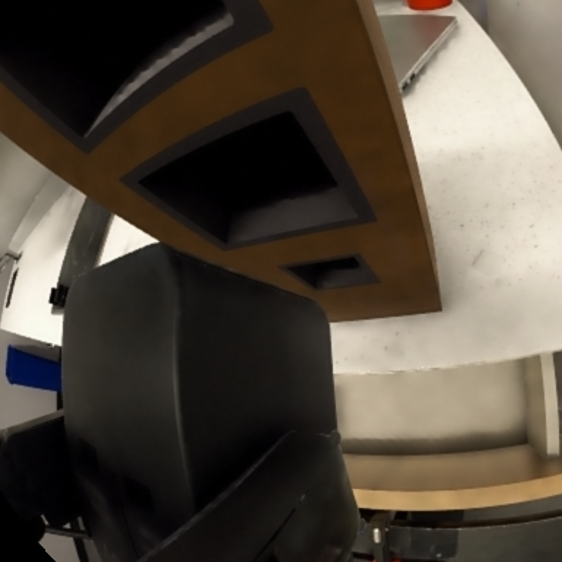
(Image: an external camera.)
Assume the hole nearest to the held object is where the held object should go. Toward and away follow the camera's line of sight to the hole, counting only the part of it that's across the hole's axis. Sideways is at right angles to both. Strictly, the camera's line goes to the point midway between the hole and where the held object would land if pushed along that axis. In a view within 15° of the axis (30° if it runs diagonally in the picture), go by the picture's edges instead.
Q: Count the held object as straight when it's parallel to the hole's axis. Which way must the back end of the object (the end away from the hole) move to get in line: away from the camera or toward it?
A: Toward it

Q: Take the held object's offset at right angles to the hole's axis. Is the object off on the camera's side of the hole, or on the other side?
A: the camera's side

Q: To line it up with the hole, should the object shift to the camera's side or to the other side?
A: the other side

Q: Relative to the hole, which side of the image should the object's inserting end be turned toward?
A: Right

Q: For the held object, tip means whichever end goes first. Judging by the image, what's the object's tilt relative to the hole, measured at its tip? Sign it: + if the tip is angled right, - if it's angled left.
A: -5°

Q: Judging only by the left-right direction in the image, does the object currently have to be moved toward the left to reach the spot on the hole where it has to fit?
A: No

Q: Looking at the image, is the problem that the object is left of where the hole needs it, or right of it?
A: It's left of it.
